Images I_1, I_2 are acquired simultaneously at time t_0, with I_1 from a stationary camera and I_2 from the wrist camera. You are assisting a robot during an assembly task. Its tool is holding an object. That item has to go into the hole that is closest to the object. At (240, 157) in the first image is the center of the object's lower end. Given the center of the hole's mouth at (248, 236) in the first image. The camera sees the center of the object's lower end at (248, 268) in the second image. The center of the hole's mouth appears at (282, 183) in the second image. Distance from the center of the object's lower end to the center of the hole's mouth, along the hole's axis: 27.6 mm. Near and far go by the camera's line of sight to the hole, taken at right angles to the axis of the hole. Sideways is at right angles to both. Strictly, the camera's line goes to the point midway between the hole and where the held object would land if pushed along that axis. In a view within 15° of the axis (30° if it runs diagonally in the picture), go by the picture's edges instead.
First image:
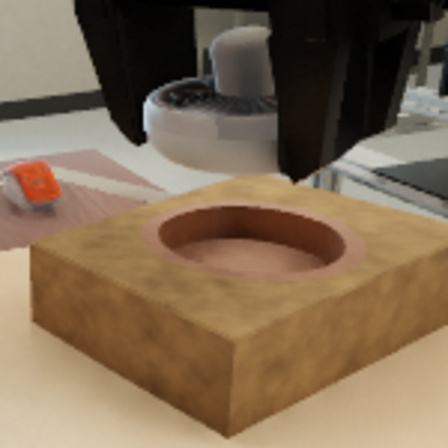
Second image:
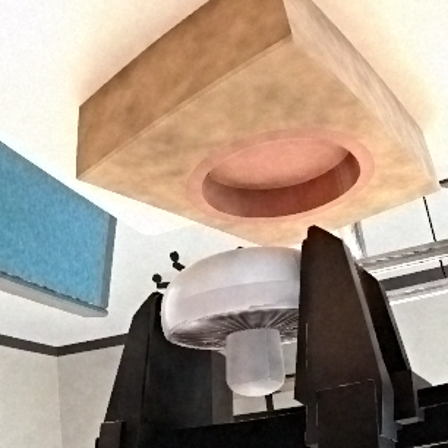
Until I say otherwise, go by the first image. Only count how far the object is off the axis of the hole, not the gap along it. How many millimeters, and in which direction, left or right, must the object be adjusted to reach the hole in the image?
3.4 mm, right

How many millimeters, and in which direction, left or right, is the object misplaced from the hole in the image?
3.4 mm, left

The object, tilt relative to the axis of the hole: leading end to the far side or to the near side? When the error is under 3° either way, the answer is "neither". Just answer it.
neither

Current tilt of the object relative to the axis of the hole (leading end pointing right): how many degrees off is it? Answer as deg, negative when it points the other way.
1

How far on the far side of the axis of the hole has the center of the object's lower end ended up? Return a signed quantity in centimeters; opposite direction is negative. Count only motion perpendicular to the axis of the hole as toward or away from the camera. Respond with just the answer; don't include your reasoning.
-1.49

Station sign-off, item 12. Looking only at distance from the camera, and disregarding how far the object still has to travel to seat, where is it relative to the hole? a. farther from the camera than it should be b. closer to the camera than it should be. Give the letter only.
b
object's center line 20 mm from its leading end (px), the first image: (245, 80)
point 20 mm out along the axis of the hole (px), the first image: (254, 168)
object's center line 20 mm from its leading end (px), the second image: (257, 343)
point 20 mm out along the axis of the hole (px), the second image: (292, 245)
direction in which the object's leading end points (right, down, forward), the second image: [-0.11, -0.94, 0.33]
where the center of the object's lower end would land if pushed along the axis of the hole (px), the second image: (236, 176)
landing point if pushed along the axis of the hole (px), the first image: (233, 256)
